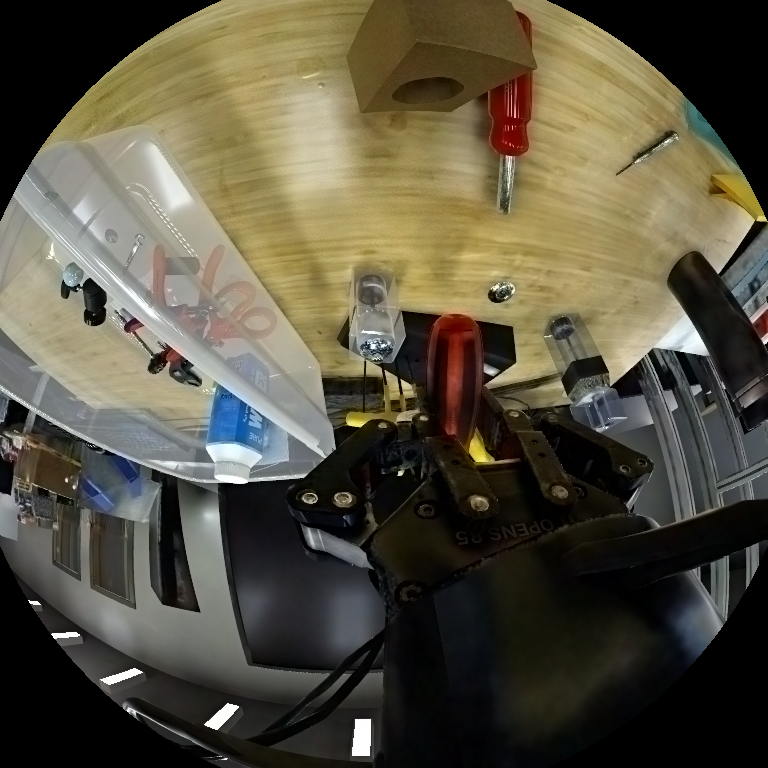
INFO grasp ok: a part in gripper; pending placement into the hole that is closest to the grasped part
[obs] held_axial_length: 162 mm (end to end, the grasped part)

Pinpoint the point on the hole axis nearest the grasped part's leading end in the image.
[466, 316]
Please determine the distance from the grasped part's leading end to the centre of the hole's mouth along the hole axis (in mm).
111.3
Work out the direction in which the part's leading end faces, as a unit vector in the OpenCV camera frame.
[-0.06, -0.91, -0.41]
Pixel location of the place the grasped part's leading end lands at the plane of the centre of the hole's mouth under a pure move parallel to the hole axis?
[416, 95]
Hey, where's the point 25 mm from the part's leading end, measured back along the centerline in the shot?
[455, 362]
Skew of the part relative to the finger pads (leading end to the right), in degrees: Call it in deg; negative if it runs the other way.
-2
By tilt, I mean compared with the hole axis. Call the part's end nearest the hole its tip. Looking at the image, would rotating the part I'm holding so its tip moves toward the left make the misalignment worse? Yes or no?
No
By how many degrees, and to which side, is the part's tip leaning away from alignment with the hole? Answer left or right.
6 degrees, right
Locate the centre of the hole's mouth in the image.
[427, 91]
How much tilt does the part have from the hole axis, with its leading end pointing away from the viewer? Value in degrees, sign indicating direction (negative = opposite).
9
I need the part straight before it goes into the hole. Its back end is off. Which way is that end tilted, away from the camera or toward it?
Toward the camera.
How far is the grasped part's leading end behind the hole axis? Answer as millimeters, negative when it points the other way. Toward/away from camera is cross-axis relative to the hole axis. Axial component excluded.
2.0
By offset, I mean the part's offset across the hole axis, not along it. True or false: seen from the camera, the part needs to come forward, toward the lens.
True
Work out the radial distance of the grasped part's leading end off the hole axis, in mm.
5.6
